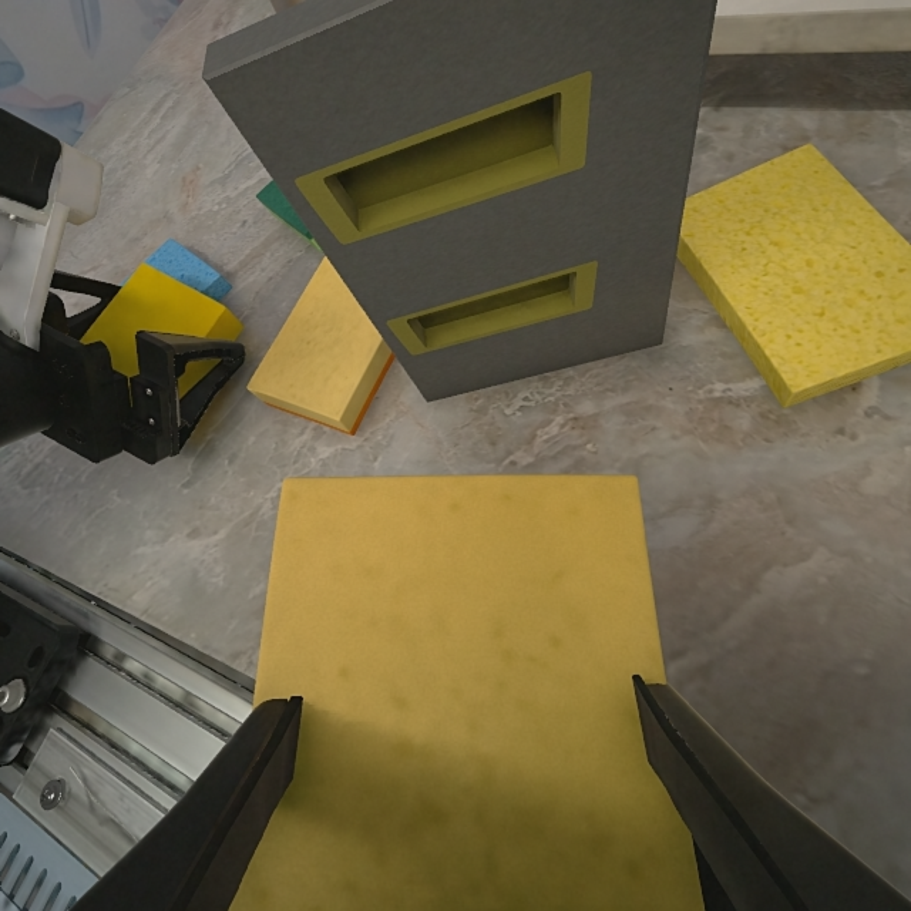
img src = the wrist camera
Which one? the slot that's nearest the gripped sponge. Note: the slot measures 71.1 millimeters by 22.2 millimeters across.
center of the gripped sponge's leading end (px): (459, 492)
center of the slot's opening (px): (446, 171)
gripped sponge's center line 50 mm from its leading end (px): (464, 764)
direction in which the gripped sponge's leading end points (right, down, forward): [-0.01, -0.90, 0.43]
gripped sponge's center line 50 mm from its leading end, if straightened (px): (492, 761)
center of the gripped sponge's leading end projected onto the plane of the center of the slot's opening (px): (421, 174)
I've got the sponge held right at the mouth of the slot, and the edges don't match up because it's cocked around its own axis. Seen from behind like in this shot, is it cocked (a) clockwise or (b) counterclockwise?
a
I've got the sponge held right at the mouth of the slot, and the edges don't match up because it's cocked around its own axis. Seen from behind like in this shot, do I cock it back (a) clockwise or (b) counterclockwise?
b
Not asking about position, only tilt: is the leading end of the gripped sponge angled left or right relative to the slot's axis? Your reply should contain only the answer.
right
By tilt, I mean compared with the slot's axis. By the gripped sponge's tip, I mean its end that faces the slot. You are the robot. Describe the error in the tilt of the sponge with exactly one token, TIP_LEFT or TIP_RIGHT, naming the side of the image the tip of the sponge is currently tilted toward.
TIP_RIGHT
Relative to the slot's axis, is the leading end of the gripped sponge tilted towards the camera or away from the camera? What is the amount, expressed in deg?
away, 1°
